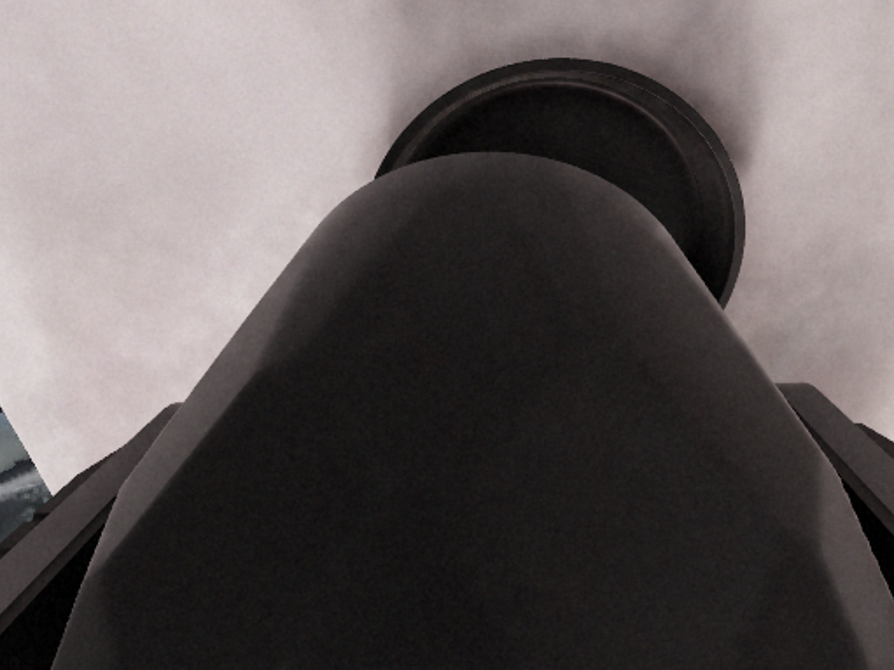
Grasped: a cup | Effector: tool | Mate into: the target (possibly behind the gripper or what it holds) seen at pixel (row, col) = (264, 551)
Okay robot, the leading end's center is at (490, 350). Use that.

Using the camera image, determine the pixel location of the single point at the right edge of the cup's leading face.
(696, 331)
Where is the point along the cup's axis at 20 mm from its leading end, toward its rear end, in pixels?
(488, 440)
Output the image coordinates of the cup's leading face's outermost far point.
(511, 479)
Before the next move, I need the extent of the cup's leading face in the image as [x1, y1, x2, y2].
[285, 151, 697, 480]
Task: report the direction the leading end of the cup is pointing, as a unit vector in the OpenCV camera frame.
[0.01, -0.47, 0.88]
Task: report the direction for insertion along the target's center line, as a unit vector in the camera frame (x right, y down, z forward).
[0.00, -0.38, 0.93]
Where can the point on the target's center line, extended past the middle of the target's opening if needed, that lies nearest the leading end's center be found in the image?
(563, 306)
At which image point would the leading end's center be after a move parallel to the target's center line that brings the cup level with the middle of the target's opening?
(492, 302)
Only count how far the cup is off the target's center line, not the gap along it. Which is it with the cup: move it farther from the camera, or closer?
Move it closer to the camera, 7.7 mm.
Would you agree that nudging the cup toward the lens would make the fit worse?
No
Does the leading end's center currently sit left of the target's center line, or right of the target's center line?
left
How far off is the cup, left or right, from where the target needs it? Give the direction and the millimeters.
14.0 mm left
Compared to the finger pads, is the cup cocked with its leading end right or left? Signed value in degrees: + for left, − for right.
0
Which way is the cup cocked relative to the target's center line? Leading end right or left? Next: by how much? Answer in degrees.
1 deg right
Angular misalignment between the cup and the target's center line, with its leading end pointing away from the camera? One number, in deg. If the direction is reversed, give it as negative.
-6
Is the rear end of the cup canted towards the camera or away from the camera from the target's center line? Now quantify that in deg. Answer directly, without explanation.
6 deg away
